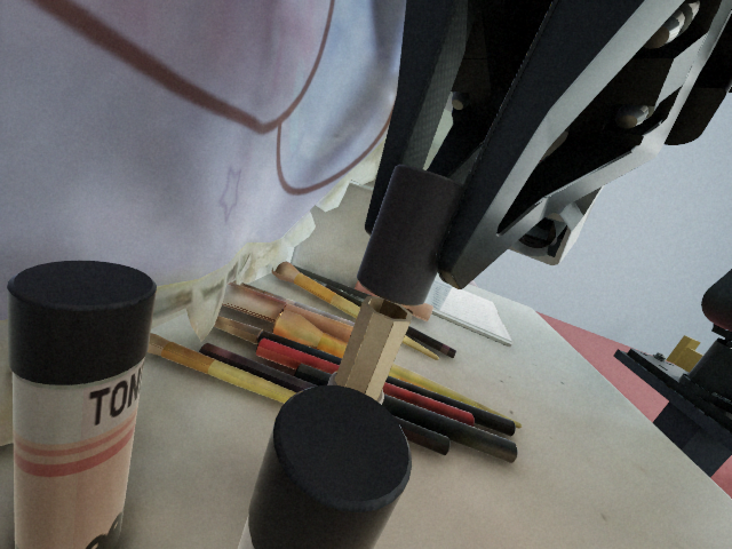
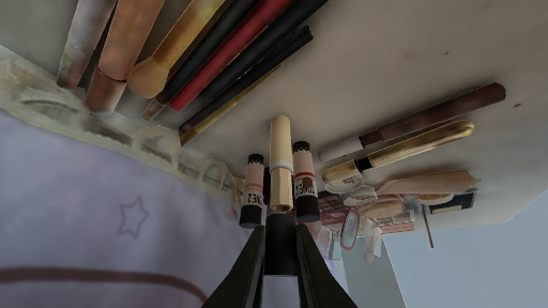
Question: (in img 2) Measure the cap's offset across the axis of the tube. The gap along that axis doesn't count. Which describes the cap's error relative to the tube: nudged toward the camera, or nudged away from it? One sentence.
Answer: It's nudged away from the camera.
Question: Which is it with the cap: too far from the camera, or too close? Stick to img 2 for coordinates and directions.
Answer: Too far from the camera, 2 mm.
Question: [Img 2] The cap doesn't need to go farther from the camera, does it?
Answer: No, it doesn't.
